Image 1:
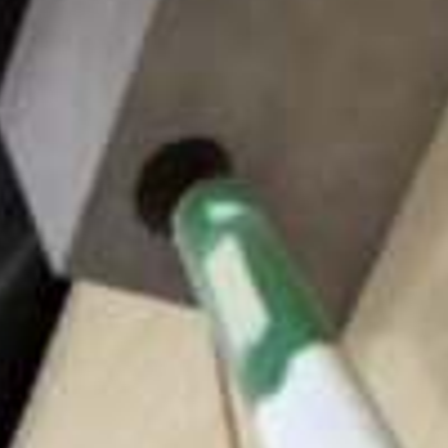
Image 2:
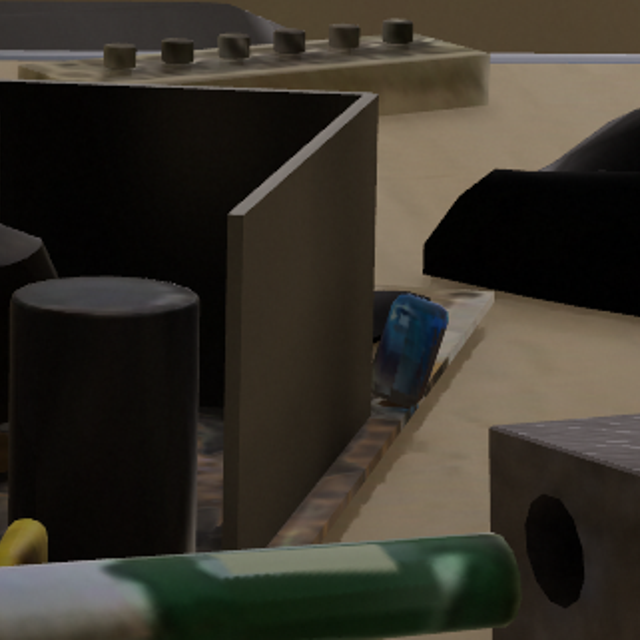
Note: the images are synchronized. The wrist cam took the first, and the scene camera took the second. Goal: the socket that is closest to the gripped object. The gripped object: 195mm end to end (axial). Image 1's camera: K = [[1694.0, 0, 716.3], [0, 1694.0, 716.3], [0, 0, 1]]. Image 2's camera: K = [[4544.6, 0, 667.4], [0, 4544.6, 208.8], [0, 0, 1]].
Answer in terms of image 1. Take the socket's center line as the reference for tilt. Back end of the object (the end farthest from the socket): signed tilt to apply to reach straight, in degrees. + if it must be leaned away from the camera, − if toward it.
1.8°

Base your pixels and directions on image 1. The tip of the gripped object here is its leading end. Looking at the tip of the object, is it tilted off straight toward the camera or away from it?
Away

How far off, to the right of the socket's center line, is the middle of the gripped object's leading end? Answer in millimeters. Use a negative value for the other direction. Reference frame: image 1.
+1.6

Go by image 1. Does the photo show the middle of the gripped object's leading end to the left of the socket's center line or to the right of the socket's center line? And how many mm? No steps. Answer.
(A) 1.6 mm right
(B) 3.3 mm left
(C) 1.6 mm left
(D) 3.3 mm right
A

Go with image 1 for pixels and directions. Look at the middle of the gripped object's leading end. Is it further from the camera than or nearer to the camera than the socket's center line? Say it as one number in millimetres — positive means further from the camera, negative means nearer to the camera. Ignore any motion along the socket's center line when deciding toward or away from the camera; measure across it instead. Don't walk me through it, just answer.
+1.6

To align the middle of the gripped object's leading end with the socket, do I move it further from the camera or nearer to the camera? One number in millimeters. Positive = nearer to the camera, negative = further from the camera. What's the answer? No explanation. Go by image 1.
+1.6

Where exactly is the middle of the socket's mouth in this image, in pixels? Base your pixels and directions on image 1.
(183, 186)

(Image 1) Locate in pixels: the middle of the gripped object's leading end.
(213, 218)

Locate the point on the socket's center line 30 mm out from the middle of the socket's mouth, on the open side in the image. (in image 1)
(250, 323)

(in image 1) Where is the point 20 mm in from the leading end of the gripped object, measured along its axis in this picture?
(258, 304)

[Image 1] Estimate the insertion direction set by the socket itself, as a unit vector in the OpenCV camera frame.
[-0.43, -0.68, 0.59]

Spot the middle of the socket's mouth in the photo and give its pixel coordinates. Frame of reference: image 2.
(554, 550)

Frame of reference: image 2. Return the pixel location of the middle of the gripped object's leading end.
(499, 578)

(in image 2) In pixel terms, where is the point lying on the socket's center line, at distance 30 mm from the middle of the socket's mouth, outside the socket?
(268, 578)

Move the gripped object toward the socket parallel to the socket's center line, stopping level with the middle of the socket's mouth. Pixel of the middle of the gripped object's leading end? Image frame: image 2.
(554, 573)

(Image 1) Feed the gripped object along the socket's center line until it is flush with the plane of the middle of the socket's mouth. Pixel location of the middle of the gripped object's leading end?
(200, 192)
